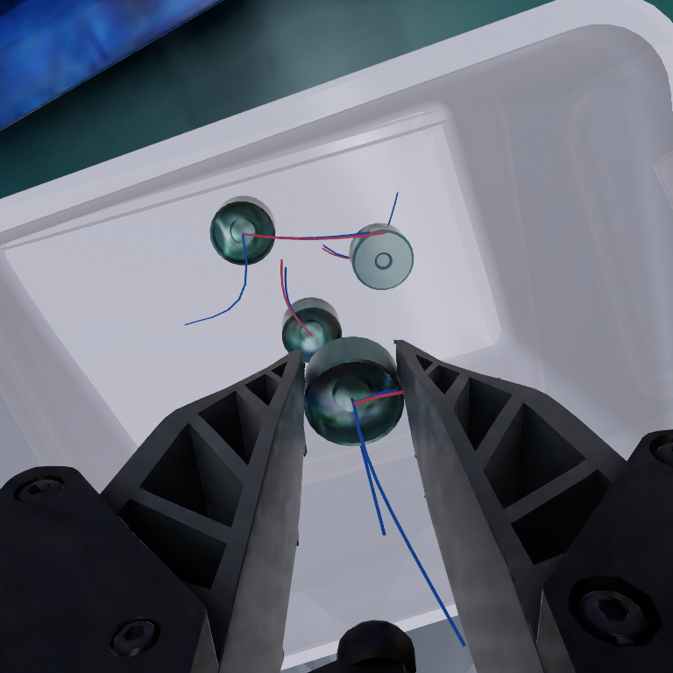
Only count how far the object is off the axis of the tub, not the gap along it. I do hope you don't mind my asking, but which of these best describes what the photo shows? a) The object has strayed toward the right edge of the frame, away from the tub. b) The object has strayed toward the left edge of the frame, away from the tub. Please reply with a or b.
a
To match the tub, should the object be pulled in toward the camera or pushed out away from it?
Pushed out
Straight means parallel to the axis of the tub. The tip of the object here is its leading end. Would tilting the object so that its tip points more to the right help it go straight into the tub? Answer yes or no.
no
